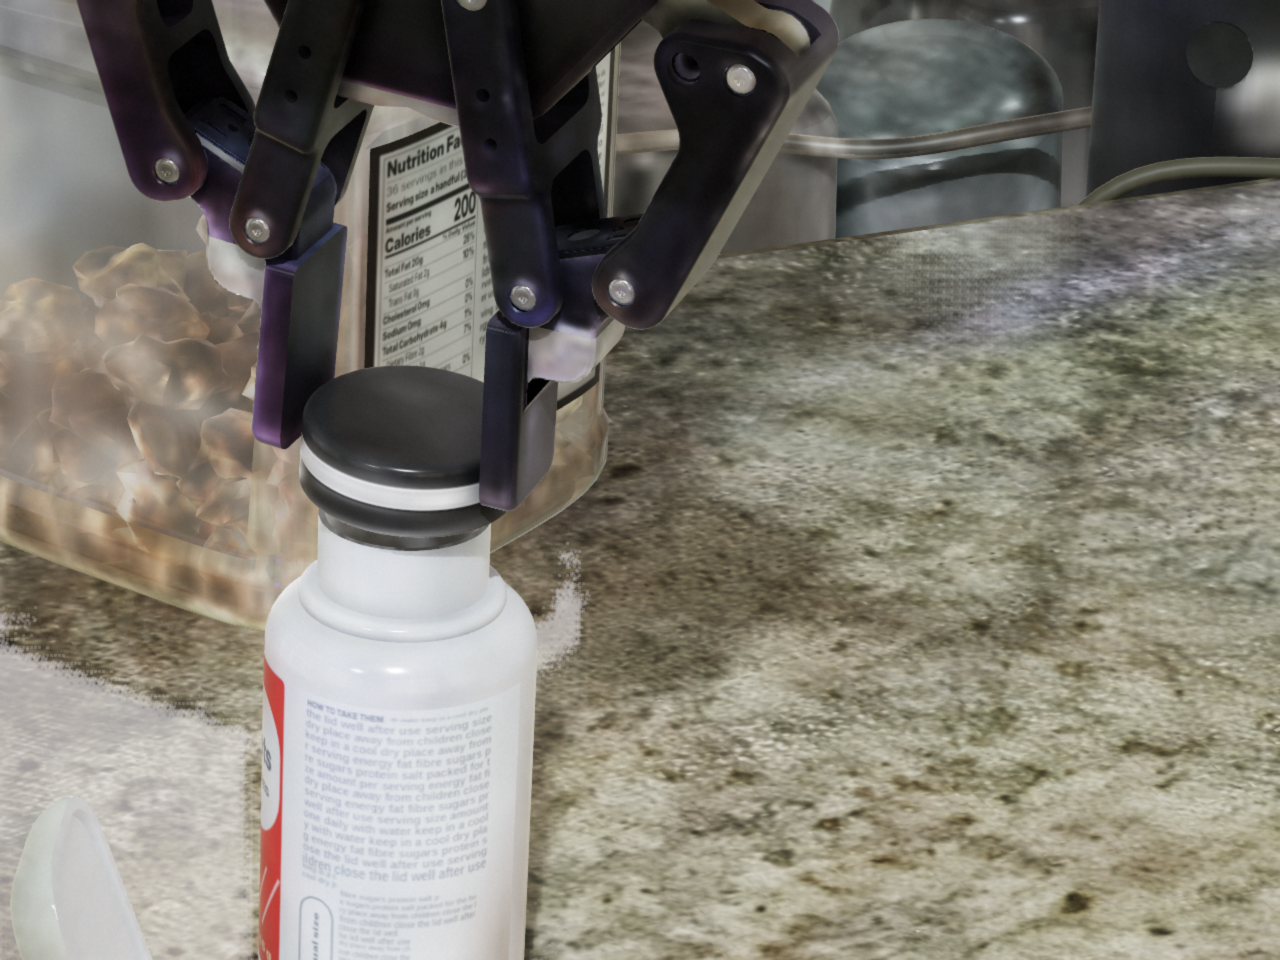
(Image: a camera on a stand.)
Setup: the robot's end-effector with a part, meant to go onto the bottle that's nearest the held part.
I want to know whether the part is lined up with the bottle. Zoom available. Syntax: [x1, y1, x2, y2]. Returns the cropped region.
[230, 320, 580, 670]
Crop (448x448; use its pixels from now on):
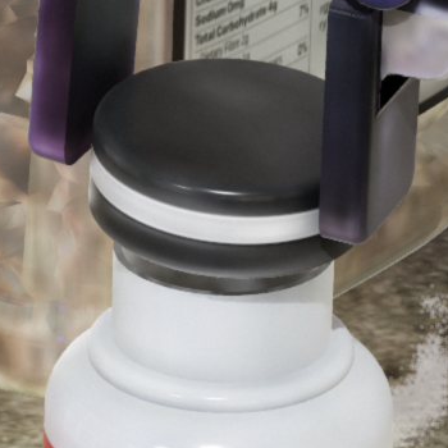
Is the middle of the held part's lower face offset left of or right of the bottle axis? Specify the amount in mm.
right, 0.4 mm
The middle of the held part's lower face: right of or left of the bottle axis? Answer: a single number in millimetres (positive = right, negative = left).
0.4
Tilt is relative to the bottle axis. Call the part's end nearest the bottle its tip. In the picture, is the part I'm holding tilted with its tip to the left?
Yes
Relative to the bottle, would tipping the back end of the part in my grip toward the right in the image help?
No
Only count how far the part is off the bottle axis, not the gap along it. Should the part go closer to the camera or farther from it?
Farther
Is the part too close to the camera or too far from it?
Too close
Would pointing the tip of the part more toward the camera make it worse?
No
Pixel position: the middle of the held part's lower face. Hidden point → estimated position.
x=229, y=209
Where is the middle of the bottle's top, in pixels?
x=224, y=247
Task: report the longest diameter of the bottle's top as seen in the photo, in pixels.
221 px
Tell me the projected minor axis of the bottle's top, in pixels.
93 px
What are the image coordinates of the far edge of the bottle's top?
x=226, y=201
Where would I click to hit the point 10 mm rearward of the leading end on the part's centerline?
x=233, y=147
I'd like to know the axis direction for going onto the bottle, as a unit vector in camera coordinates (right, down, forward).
[-0.05, 0.91, 0.42]
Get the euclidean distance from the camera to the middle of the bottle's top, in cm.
92.1 cm
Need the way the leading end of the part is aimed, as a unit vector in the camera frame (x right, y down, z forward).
[-0.09, 0.87, 0.49]
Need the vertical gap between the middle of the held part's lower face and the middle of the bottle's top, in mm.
8.1 mm
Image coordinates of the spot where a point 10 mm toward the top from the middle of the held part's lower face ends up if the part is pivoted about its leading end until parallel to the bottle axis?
x=231, y=145
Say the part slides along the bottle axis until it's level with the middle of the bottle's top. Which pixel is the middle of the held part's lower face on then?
x=227, y=261
